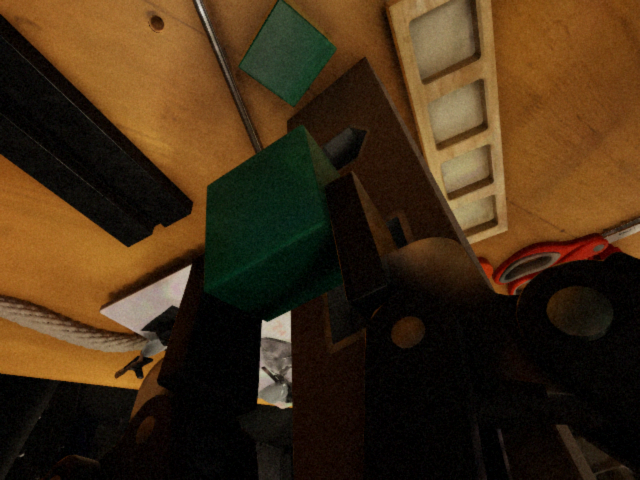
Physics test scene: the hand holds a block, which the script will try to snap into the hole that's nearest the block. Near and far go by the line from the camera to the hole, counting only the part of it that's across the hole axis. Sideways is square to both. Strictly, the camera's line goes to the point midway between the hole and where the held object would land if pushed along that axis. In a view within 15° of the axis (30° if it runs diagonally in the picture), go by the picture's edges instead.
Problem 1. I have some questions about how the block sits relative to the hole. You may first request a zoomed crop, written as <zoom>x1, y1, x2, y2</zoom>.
<zoom>180, 120, 470, 410</zoom>
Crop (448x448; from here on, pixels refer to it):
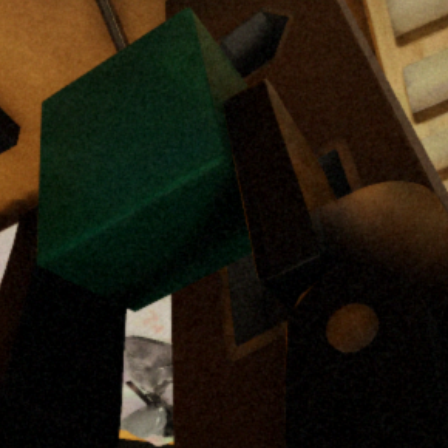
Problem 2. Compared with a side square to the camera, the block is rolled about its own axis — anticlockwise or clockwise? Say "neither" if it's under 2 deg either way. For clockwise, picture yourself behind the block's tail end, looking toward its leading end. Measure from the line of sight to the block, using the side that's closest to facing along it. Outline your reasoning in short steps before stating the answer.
Across its leading end, its midline runs from [127, 230] to [274, 159]
Square to the camera, that would run from [140, 263] to [252, 130]
So it's rolled about 31° clockwise
=> Clockwise
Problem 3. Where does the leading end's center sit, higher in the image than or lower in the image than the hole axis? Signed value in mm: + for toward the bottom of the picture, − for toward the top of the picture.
+4.6
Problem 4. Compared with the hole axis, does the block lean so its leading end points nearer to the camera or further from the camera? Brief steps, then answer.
Leading end at [197, 196]
20 mm back along its center line: [129, 140]
If it were straight, that would be at [117, 132]
The difference has a component of 11.9 px nearer to the camera
At about 2.74 px/mm, that's 11.9 / 2.74 = 4.3 mm
Its tail end leans asin(4.3 / 20) = 12° that way, so its leading end points further from the camera
=> Further
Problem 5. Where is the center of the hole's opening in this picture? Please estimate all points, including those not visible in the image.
[288, 242]
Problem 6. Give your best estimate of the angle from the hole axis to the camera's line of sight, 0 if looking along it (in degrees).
45
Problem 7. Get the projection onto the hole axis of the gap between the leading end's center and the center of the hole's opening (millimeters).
25.7
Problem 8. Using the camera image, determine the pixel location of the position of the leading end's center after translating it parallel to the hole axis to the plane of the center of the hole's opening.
[275, 259]
